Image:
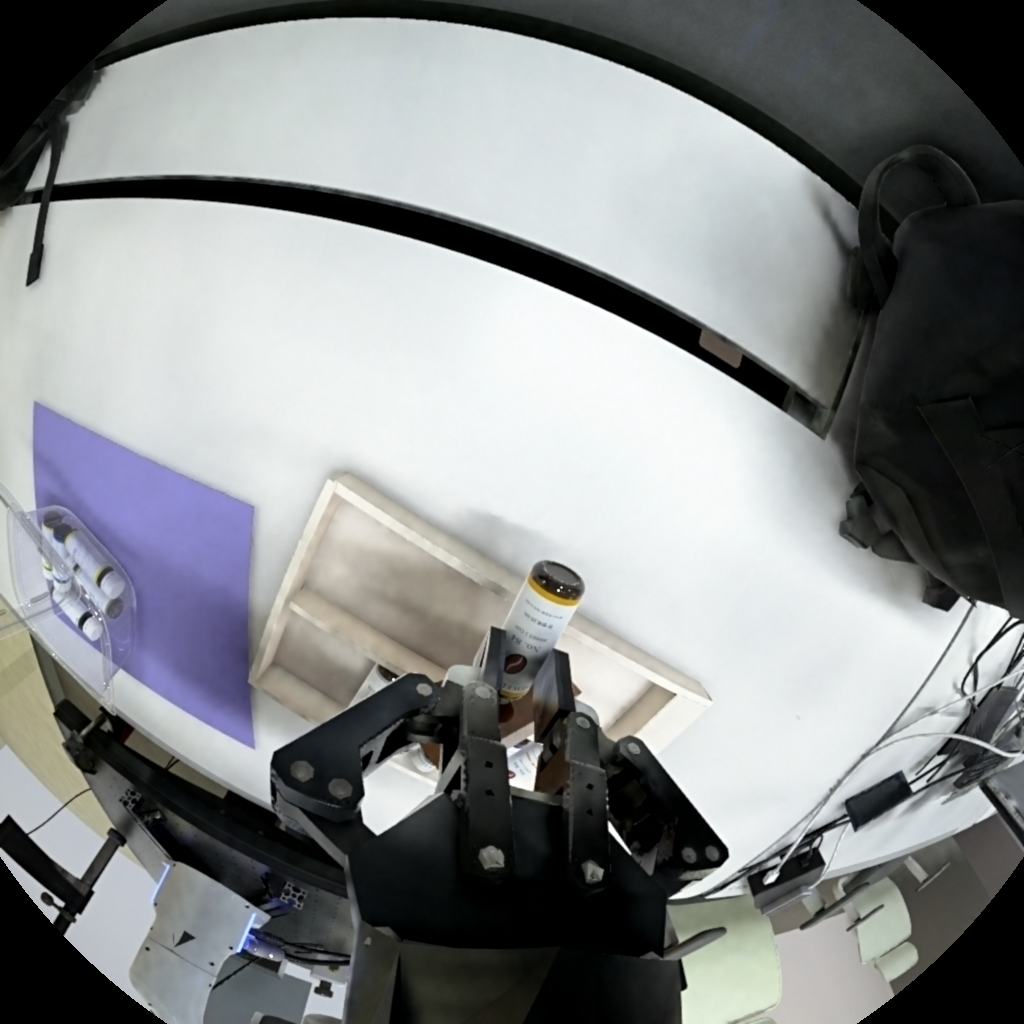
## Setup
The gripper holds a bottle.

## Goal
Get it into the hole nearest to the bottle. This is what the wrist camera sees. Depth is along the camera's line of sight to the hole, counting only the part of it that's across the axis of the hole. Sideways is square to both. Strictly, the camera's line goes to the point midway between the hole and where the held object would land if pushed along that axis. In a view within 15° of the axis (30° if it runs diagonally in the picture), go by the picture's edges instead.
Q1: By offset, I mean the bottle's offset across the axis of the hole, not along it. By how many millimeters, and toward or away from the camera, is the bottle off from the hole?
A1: 2 mm toward the camera.

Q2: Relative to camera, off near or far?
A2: Near

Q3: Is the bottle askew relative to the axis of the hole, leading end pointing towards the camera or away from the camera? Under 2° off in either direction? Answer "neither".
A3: away

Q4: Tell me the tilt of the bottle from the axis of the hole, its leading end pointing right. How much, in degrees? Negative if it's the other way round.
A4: 10

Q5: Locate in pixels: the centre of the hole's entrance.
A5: (493, 702)

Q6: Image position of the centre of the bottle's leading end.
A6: (497, 691)

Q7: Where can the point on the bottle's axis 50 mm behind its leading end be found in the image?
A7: (542, 610)

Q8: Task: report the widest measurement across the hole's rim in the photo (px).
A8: 50 px

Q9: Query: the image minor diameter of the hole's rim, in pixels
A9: 29 px

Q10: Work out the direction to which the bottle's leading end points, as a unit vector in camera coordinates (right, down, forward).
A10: [-0.38, 0.87, 0.31]

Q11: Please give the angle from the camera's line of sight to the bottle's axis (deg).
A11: 49°

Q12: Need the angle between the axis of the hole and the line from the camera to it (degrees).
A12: 53°

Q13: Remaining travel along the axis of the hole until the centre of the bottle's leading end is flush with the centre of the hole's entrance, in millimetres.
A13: 8 mm

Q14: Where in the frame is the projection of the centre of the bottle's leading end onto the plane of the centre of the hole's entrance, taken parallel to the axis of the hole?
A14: (488, 701)
